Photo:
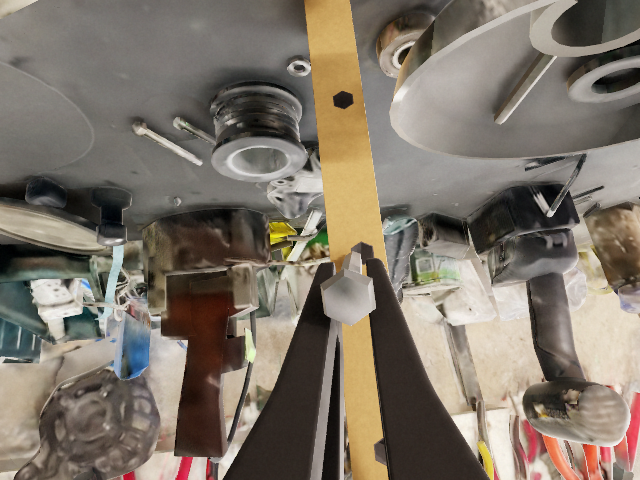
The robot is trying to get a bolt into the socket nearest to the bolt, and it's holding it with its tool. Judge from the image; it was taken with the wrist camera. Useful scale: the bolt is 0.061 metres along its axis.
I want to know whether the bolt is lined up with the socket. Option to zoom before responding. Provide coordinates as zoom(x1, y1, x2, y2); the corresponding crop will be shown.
zoom(310, 180, 420, 290)
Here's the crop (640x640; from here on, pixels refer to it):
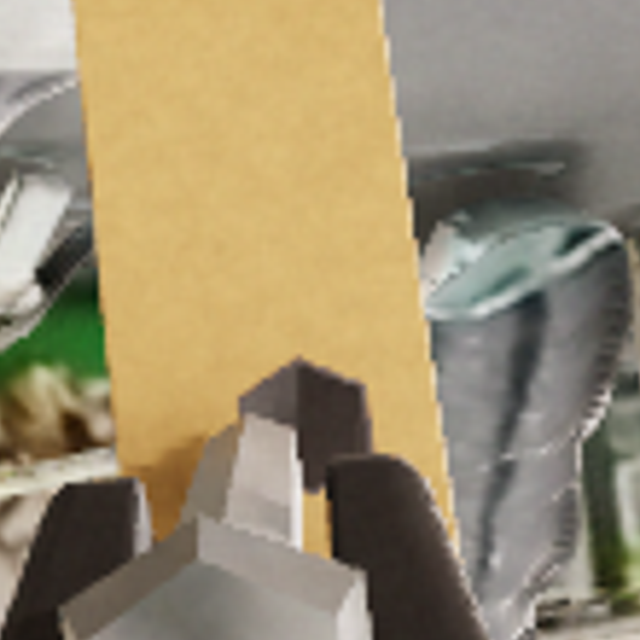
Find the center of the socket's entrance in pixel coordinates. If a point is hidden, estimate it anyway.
(305, 426)
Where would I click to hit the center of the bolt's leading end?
(253, 459)
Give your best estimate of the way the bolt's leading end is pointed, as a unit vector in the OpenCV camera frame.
[0.10, -0.07, 0.99]
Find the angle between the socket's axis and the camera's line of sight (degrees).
14.5
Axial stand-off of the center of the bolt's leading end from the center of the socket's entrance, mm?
Unclear from nearly end-on: roughly 0 to 8 mm. A look from the side would help.
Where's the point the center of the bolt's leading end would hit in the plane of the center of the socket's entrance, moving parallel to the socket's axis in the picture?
(253, 467)
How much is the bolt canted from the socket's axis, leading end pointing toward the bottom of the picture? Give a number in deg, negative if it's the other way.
-20.1
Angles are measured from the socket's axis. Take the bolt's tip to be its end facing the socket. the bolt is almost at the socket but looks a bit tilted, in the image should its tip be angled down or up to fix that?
its tip should be angled down.
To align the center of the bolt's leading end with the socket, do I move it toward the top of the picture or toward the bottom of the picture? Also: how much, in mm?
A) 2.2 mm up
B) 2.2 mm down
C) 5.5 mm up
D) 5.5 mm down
A
